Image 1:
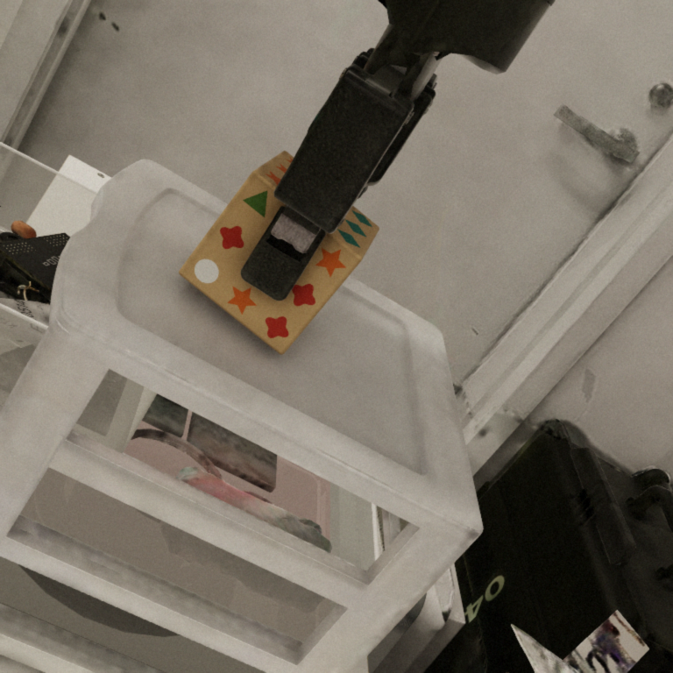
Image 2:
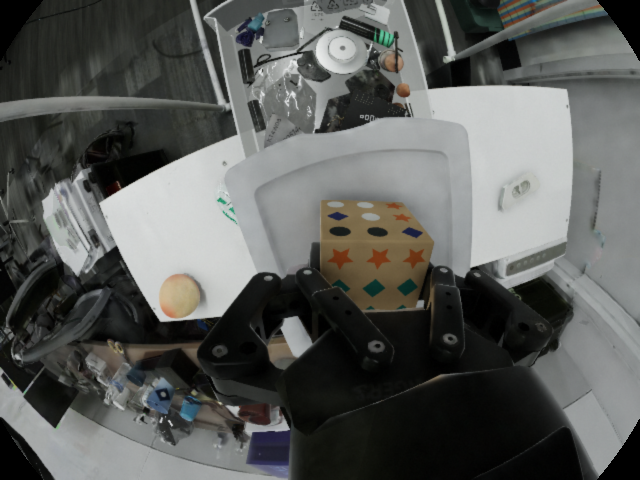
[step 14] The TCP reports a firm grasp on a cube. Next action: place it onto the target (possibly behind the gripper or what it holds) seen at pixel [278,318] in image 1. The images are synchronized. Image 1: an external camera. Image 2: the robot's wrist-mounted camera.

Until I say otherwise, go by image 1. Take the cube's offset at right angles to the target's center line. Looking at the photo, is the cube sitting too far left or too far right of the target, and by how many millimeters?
Too far left, 18.0 mm
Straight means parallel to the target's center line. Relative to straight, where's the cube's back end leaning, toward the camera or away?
It's leaning away from the camera.
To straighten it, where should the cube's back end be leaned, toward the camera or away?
It should be leaned toward the camera.
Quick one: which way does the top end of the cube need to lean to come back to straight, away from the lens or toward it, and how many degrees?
Toward the lens, 2°
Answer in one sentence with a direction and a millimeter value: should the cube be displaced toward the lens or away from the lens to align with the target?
It should be displaced 7.4 mm away from the lens.
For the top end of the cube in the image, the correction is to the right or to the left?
left
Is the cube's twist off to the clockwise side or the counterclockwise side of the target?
clockwise
